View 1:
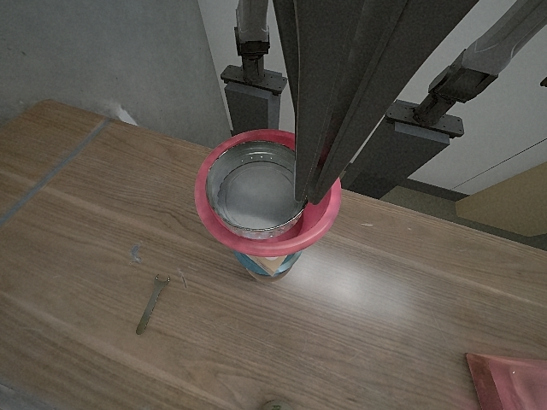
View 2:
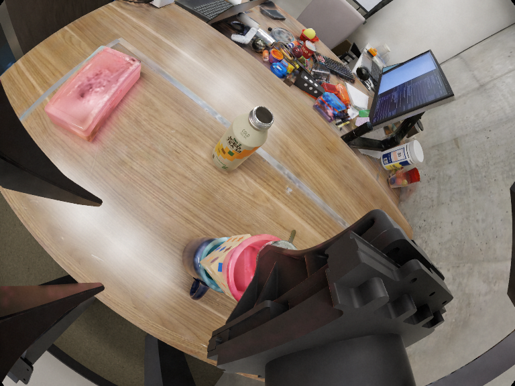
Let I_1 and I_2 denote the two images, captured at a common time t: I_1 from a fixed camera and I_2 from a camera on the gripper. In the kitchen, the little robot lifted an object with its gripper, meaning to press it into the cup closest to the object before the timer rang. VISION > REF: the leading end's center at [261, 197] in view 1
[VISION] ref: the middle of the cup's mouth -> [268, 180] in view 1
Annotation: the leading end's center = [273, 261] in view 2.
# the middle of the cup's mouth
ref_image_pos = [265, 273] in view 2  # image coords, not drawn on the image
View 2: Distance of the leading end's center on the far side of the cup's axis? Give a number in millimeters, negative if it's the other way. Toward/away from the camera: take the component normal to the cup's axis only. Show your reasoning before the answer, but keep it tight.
View 2: leading end at [273, 261], cup at [265, 273]
View 1: leading end at [261, 197], cup at [268, 180]
Let g be the gap along the axis, d the offset away from view 2's camera, and s the offset downward in view 2
s ≈ -11.5 mm
In view 2 it looks 4.7 mm out along the axis: 0.49 g + 0.87 d + 0.05 s = 4.7
In view 1 it looks -7.6 mm out along the axis: 0.55 g - 0.04 d + 0.84 s = -7.6
Solving: g = 4.0 mm, d = 3.8 mm
=> +3.8
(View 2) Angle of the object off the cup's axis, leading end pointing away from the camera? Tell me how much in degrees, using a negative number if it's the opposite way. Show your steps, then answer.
Leading end at [273, 261]
10 mm back along its center line: [279, 262]
If it were straight, that would be at [279, 262]
The difference has a component of 0.1 px further from the camera
At about 1.0 px/mm, that's 0.1 / 1.0 = 0.1 mm
Its back end leans asin(0.1 / 10) = 1° that way, so its leading end points nearer to the camera
=> -1
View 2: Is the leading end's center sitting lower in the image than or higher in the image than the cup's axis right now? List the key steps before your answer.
Leading end at [273, 261], cup at [265, 273]
Gap along the axis ≈ 4.0 mm
Pushed straight in, it lands at [271, 261]
Its miss has a component of 12.7 px toward the top of the picture
Scale that way ≈ 1.1 px/mm
Offset = 12.7 / 1.1 = 11.5 mm
=> Higher
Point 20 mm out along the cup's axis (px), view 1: [269, 150]
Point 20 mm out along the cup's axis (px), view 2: [277, 275]
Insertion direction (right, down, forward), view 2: [-0.44, 0.22, 0.87]
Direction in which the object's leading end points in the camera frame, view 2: [-0.45, 0.22, 0.87]
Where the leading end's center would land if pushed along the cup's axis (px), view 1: [261, 201]
